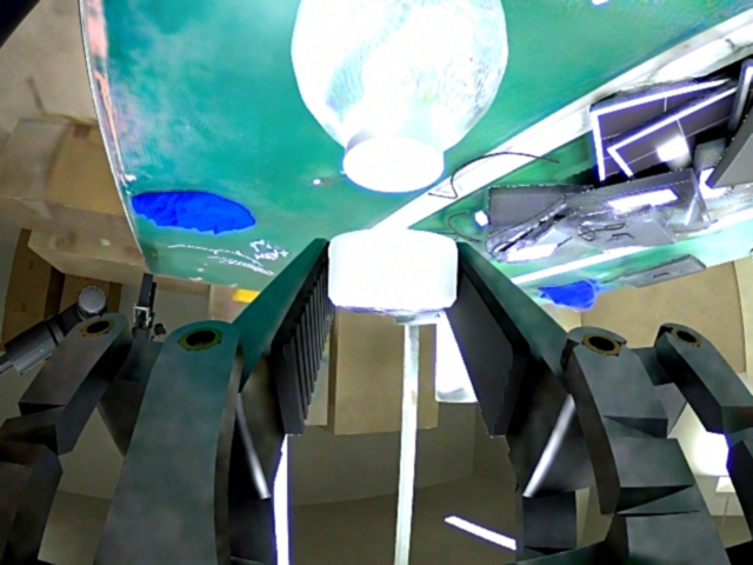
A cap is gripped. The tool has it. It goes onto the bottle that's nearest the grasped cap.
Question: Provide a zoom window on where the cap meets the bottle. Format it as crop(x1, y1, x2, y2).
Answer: crop(260, 150, 510, 400)
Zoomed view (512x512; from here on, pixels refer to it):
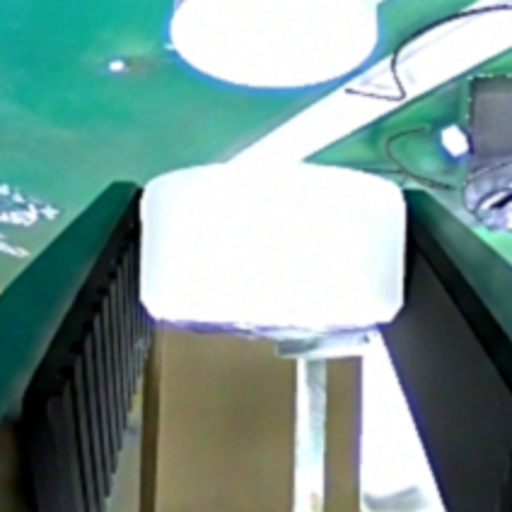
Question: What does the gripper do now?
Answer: Tilt the cap's back end 8° closer to the camera, pivoting on its leading end. Shift the cap 2 mm closer to the camera. Then guide it straight on.
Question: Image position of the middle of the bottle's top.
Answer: [273, 37]
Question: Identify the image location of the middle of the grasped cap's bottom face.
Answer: [273, 194]
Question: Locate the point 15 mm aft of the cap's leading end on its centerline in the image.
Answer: [271, 303]
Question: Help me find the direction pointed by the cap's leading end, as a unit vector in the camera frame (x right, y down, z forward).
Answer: [0.03, -0.99, 0.11]
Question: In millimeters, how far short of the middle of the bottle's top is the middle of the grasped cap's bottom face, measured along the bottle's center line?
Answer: 24 mm
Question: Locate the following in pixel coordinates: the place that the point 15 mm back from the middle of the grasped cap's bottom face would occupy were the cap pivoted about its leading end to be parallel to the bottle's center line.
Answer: [271, 301]
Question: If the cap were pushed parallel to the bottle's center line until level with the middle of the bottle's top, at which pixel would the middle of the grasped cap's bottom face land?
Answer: [275, 46]
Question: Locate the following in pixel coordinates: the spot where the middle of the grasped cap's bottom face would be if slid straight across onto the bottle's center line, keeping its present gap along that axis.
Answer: [271, 188]
